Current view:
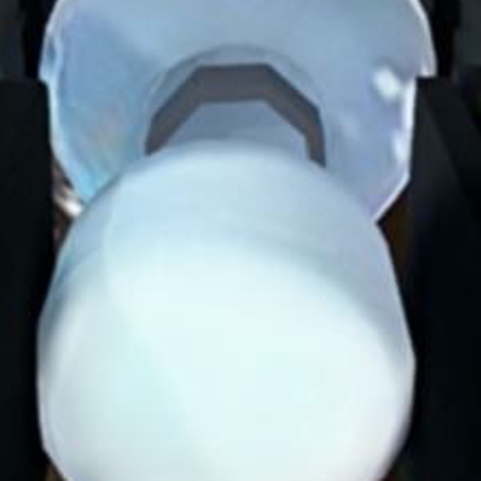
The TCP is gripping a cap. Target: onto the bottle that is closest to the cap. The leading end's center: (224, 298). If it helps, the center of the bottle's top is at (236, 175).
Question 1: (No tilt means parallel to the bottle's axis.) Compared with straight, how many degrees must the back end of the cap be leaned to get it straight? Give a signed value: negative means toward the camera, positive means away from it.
-5°
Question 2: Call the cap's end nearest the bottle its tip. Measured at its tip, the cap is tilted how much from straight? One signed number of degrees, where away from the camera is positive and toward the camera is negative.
-5°
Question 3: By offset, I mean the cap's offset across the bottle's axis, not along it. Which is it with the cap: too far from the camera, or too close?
Too close to the camera, 1.8 mm.
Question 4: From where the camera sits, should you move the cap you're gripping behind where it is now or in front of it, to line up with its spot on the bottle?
Behind
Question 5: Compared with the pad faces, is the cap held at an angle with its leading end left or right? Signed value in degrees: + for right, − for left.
0
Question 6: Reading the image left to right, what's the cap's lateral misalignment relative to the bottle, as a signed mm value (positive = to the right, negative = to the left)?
-0.8 mm
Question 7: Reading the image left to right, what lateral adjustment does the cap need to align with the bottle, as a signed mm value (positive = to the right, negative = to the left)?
+0.8 mm
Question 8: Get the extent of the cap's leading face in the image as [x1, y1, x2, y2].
[57, 140, 394, 442]
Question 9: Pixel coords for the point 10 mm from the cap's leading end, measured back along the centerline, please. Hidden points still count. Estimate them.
(221, 380)
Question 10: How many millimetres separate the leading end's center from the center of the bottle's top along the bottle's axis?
32.0 mm
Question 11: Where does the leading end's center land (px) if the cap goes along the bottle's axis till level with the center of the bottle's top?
(227, 155)
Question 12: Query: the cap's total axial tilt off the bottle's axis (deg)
5
